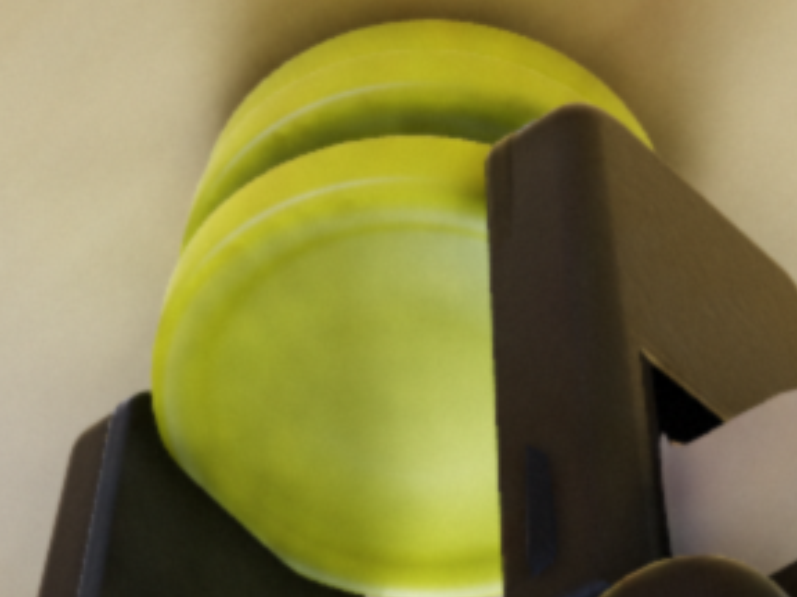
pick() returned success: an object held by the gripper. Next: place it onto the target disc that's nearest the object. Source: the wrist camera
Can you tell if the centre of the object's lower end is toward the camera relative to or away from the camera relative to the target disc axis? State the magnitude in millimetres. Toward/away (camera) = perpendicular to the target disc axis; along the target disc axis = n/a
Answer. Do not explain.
Away, 0.3 mm
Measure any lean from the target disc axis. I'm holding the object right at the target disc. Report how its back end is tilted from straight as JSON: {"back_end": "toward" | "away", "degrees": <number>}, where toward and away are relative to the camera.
{"back_end": "away", "degrees": 4}
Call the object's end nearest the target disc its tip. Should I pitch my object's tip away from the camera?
Yes.
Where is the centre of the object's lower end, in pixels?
(420, 348)
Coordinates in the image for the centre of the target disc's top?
(426, 310)
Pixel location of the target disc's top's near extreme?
(437, 83)
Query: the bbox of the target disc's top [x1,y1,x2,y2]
[176, 85, 684, 512]
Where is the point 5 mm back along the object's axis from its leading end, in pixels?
(417, 402)
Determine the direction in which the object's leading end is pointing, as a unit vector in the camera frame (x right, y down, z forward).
[0.09, -0.47, 0.88]
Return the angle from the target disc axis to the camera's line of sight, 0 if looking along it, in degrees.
34 degrees
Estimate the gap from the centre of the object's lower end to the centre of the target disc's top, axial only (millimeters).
3.7 mm
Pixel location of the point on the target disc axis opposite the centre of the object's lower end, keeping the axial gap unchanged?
(425, 345)
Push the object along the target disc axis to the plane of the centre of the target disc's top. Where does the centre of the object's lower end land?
(422, 314)
